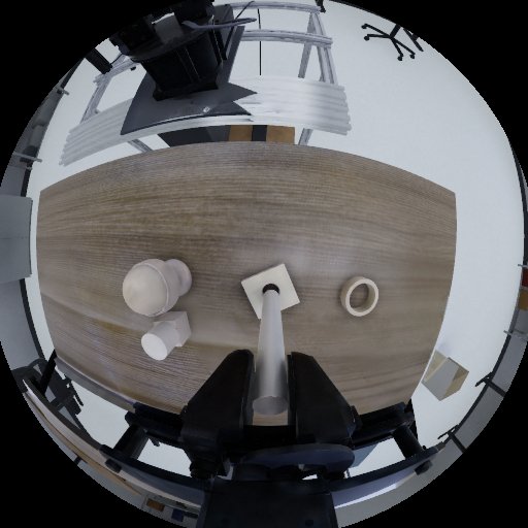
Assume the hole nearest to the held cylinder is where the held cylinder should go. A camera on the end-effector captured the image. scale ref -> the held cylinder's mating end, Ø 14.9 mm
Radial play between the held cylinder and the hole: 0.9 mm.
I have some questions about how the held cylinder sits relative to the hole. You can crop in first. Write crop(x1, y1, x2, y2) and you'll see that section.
crop(210, 240, 320, 350)
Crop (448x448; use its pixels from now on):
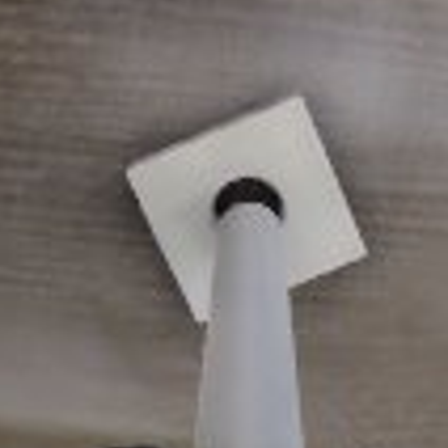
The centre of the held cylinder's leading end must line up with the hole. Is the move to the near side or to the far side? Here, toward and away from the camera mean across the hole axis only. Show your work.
Leading end at x=249, y=232, hole at x=248, y=212
Gap along the axis ≈ 9.1 mm
Pushed straight in, it lands at x=248, y=221
Its miss has a component of 8.8 px to the far side
Scale that way ≈ 4.02 px/mm
Offset = 8.8 / 4.02 = 2.2 mm
=> Near side
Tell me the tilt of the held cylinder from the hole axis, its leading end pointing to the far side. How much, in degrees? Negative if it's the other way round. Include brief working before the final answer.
If it were straight, the held cylinder would be seen about 17° from end-on
It's seen about 22° from end-on
Its back end leans 22 - 17 = 5° to the far side, so its leading end points to the near side
=> -5
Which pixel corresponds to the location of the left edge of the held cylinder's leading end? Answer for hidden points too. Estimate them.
x=217, y=234
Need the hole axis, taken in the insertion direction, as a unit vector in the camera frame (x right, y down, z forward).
[0.02, -0.12, 0.99]
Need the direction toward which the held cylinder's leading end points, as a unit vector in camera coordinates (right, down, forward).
[0.02, -0.21, 0.98]
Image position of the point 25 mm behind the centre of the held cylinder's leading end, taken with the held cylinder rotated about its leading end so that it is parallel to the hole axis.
x=252, y=269
